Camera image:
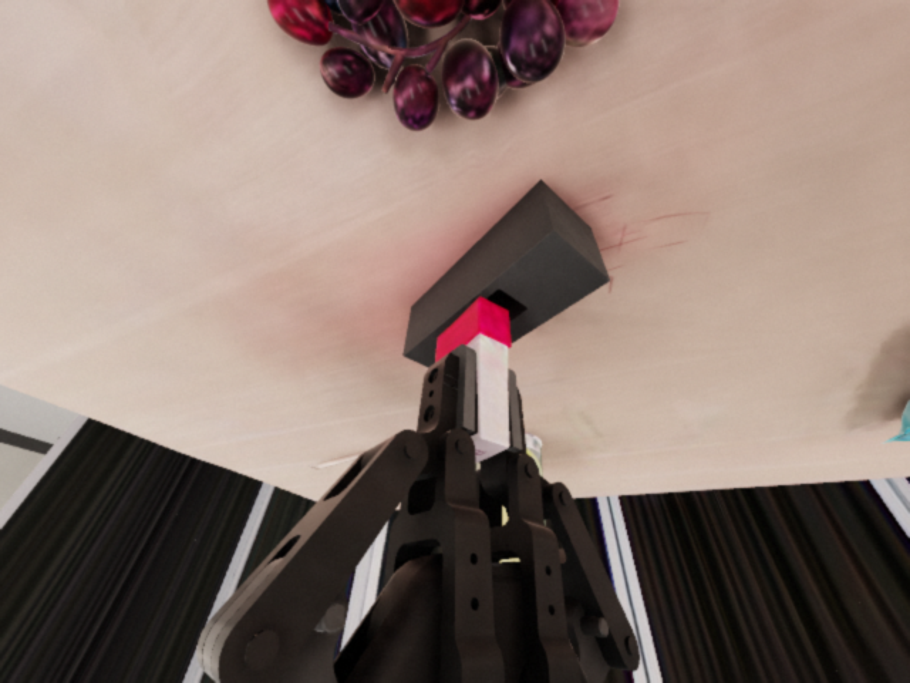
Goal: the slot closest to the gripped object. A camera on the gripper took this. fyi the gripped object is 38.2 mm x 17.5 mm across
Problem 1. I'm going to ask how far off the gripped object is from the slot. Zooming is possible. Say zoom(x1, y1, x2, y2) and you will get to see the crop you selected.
zoom(390, 210, 570, 390)
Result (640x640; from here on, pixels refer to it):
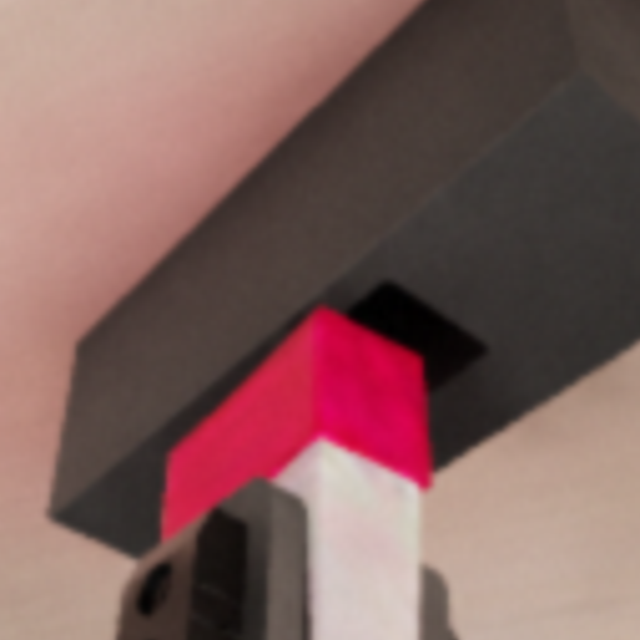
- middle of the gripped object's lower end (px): (289, 409)
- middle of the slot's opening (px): (337, 393)
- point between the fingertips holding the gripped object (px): (300, 604)
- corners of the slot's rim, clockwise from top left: (195, 432), (388, 277), (492, 349), (296, 487)
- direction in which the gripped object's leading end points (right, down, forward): [0.05, -0.79, 0.61]
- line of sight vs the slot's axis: 48°
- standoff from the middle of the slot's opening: 3.1 mm
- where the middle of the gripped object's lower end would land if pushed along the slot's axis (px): (290, 393)
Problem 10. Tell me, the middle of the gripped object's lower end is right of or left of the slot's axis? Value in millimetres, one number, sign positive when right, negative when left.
-6.7
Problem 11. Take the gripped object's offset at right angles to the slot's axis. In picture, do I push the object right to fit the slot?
Yes
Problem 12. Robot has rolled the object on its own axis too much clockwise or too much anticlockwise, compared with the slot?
anticlockwise
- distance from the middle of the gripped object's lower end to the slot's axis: 6.7 mm
